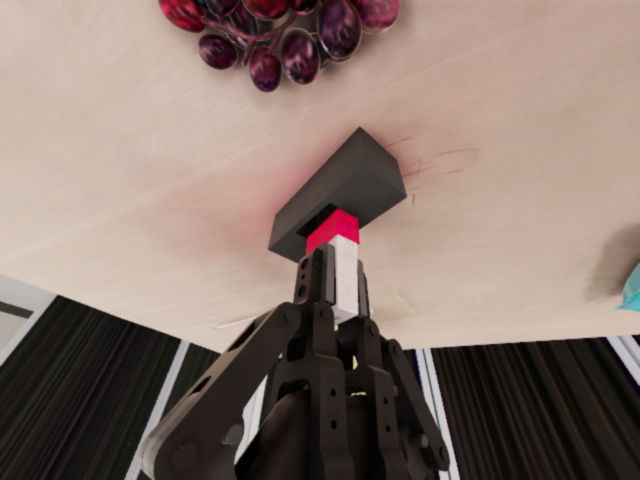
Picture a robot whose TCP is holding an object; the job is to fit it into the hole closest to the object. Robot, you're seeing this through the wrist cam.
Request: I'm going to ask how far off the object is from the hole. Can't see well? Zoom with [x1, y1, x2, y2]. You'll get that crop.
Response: [290, 140, 430, 280]
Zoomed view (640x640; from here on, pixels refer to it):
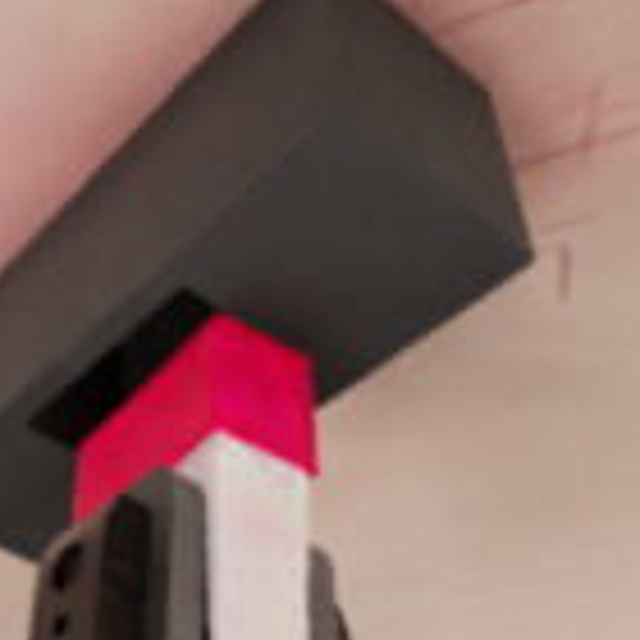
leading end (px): (189, 405)
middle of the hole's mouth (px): (147, 389)
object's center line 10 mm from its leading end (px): (188, 456)
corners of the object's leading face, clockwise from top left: (78, 445), (217, 308), (314, 359), (166, 484)
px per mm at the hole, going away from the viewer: 4.3
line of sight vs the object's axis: 49°
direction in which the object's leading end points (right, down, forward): [0.05, -0.79, 0.61]
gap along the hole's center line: 3.1 mm
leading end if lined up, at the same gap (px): (146, 403)
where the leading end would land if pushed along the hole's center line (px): (189, 390)
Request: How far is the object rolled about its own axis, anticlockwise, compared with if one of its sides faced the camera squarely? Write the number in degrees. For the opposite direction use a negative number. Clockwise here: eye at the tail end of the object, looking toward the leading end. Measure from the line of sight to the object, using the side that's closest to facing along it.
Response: -35
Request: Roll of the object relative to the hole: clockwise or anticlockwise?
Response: anticlockwise
